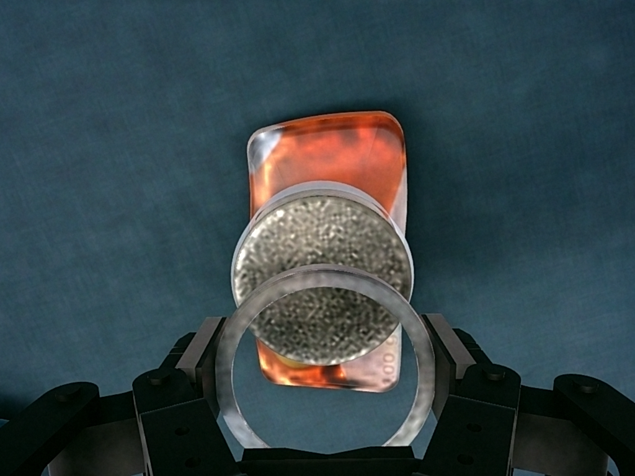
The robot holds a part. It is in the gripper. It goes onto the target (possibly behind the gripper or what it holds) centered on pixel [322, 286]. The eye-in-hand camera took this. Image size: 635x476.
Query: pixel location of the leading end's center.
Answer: (324, 367)
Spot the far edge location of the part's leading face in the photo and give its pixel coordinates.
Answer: (326, 466)
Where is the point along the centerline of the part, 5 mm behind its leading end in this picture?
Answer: (325, 374)
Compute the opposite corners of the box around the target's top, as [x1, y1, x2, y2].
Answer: [233, 198, 411, 367]
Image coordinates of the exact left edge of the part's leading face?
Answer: (219, 369)
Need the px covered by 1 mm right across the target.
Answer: 3.2
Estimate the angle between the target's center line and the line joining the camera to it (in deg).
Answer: 19.9
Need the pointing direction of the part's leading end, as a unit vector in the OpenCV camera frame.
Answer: [0.00, -0.12, 0.99]
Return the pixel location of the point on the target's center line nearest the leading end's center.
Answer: (322, 301)
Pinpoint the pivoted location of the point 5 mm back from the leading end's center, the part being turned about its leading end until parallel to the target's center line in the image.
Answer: (325, 376)
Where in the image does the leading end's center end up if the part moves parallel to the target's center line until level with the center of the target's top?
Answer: (324, 347)
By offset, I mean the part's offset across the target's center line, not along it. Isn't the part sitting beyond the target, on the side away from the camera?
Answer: Yes
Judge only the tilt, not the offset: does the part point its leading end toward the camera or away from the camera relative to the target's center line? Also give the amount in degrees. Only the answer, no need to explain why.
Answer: 7.2 degrees away
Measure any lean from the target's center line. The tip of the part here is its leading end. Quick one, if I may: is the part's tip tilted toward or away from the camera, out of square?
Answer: Away
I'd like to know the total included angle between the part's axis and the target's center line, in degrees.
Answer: 7.2
